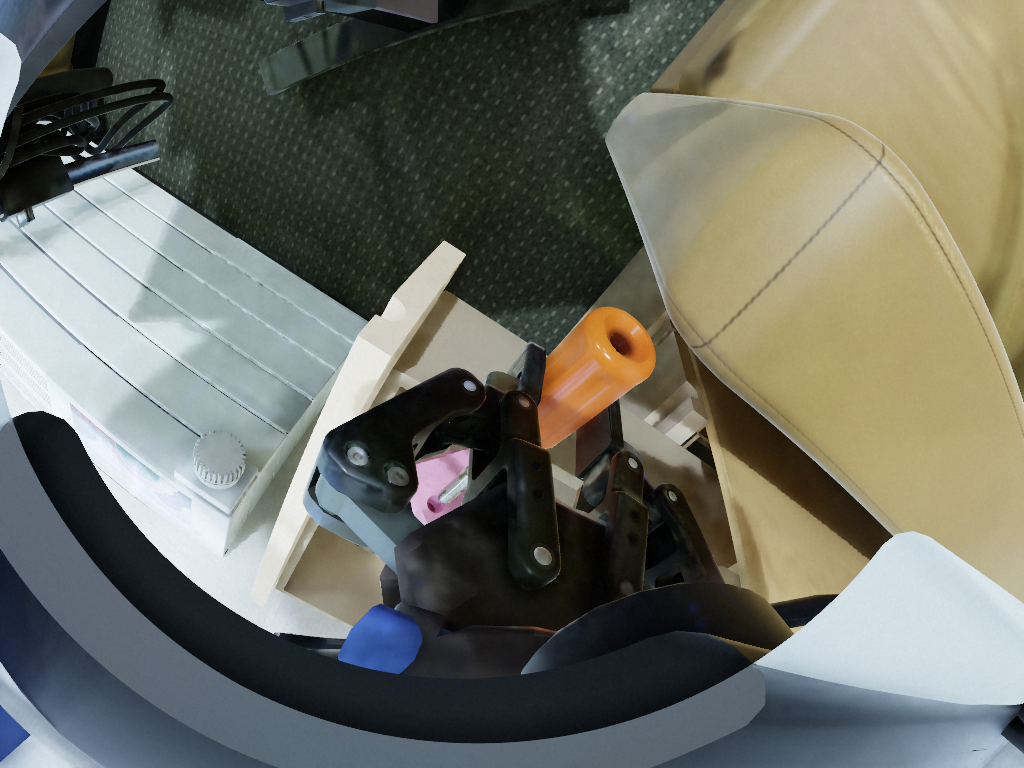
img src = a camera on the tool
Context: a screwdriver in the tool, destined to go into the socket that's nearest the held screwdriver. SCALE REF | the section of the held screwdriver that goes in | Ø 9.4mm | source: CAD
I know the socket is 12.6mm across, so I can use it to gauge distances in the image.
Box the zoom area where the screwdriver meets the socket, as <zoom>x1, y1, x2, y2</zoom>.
<zoom>390, 460, 490, 560</zoom>
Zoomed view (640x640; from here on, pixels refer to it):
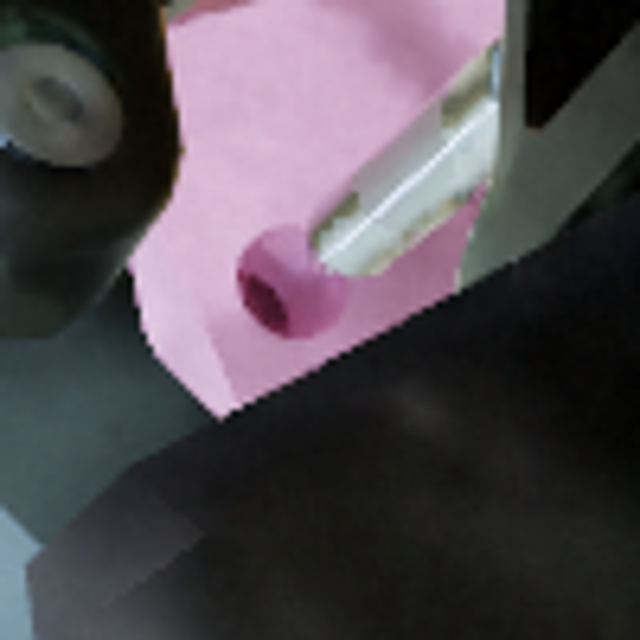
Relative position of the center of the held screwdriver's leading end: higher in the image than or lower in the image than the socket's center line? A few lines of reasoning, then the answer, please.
Leading end at [315, 263], socket at [293, 282]
Gap along the axis ≈ 13.3 mm
Pushed straight in, it lands at [271, 296]
Its miss has a component of 17.5 px down in the image
Scale that way ≈ 8.98 px/mm
Offset = 17.5 / 8.98 = 1.9 mm
Answer: lower
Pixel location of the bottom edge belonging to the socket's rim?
[289, 339]
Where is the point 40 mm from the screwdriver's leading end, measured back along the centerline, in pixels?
[460, 141]
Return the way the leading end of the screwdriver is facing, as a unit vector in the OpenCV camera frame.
[-0.45, 0.48, 0.75]
